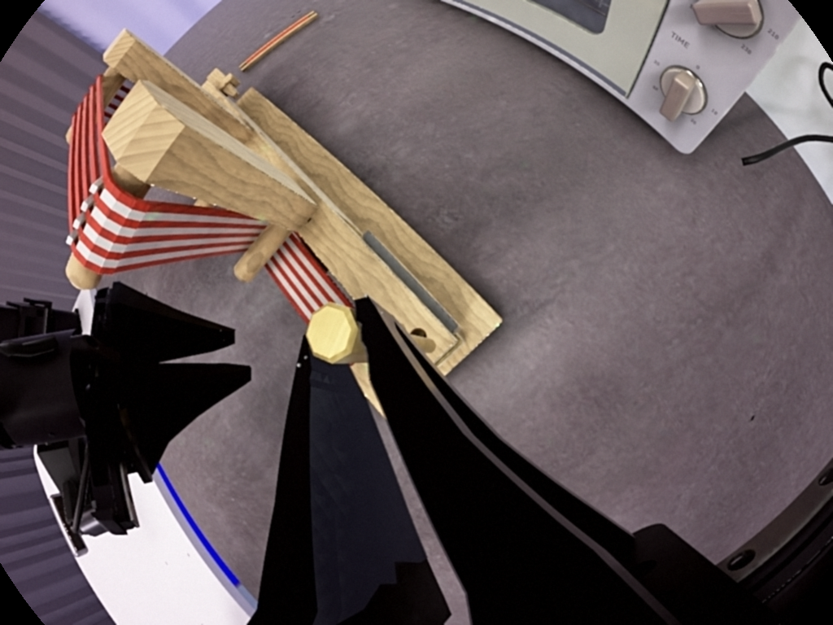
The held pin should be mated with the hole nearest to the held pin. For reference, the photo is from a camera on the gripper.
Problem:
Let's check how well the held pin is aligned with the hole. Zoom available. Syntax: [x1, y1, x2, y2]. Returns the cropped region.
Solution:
[380, 310, 480, 410]
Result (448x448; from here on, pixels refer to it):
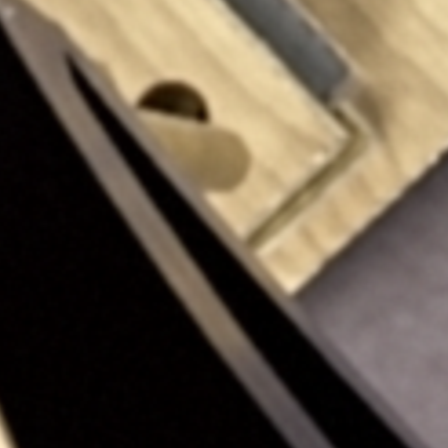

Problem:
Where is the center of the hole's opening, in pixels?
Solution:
(171, 118)

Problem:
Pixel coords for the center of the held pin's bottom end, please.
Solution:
(222, 161)

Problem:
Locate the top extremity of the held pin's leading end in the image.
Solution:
(223, 128)

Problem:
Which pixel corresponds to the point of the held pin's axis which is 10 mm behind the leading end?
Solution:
(191, 157)

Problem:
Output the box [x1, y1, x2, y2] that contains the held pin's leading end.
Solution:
[191, 128, 254, 194]

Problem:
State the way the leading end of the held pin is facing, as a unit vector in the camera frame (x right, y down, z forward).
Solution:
[0.30, 0.13, 0.95]

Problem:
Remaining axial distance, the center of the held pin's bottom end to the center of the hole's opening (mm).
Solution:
Unclear when looking along the axis: about 6 to 22 mm. A look from the side would settle it.

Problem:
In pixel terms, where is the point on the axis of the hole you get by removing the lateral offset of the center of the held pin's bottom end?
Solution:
(146, 116)

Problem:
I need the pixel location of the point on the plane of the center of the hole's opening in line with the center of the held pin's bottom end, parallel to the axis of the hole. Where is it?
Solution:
(242, 160)

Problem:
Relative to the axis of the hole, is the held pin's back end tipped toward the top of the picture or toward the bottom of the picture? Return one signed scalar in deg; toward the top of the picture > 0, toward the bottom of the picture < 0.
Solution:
2.3

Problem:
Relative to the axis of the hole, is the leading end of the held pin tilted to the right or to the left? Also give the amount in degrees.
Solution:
4.9° right

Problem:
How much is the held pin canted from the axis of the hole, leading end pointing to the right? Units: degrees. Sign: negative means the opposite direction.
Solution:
4.9

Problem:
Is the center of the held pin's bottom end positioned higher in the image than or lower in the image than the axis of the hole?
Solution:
Lower

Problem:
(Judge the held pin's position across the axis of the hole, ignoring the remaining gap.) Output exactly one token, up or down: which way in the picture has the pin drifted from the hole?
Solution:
down
